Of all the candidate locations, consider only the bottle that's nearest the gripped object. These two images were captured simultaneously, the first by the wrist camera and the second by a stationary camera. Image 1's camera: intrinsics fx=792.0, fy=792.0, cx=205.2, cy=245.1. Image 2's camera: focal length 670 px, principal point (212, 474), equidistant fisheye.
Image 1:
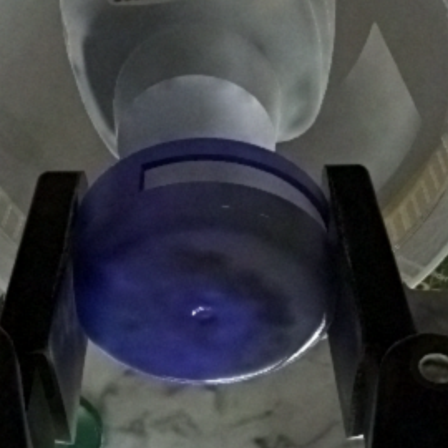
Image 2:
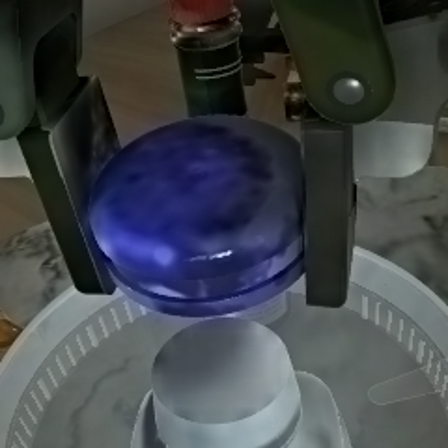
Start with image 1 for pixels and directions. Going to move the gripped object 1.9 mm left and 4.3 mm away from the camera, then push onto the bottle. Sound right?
Not yet. Swing the gripped object's tail end 6° towards the camera, pivoting on its leading end. Then make that move, and push it straight on.
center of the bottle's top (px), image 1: (195, 146)
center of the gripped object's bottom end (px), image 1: (205, 238)
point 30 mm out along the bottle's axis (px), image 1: (193, 246)
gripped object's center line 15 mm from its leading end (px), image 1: (204, 312)
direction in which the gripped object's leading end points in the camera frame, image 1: [0.00, -0.71, 0.70]
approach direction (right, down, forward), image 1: [0.01, -0.64, 0.77]
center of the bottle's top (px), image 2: (219, 366)
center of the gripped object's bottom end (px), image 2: (212, 235)
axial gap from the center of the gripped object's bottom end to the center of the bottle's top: 33.0 mm
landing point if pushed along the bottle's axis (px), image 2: (232, 353)
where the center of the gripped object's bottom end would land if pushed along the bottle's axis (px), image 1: (206, 127)
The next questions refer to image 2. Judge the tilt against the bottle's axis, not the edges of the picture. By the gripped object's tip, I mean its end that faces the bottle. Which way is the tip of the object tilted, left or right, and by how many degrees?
Right, 2 degrees
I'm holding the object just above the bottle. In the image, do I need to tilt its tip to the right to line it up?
No
